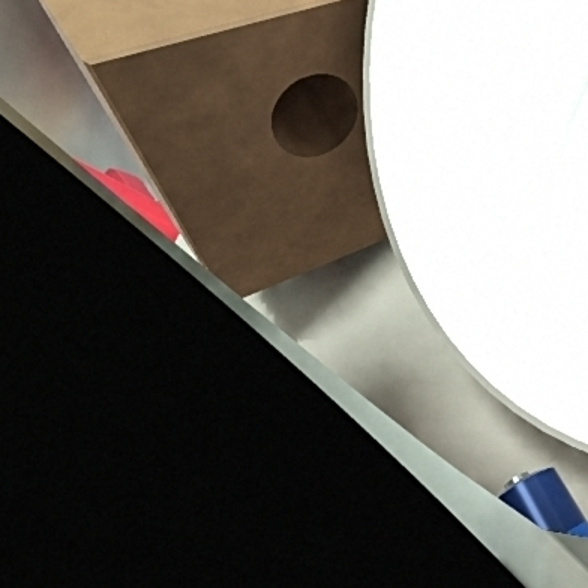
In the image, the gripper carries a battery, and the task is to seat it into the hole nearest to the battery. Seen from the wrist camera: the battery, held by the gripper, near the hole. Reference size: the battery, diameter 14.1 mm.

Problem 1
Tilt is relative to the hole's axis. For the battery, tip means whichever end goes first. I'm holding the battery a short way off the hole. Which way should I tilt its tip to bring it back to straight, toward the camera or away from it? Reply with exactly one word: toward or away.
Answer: toward
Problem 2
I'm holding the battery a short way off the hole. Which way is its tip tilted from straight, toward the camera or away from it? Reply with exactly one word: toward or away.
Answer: away
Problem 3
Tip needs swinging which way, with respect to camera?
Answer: Toward the camera.
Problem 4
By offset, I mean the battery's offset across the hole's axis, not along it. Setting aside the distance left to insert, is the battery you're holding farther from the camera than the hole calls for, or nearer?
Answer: Nearer
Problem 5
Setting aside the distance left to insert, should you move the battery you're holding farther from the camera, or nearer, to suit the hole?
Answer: Farther
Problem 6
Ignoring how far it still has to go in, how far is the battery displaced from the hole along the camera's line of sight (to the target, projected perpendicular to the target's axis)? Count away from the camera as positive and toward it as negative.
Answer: -6.6 mm
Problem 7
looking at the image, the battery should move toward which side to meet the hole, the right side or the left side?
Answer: the right side
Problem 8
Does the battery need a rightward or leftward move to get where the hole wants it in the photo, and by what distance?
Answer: Rightward, 5.7 mm
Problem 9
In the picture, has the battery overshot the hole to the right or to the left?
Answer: It has overshot to the left.
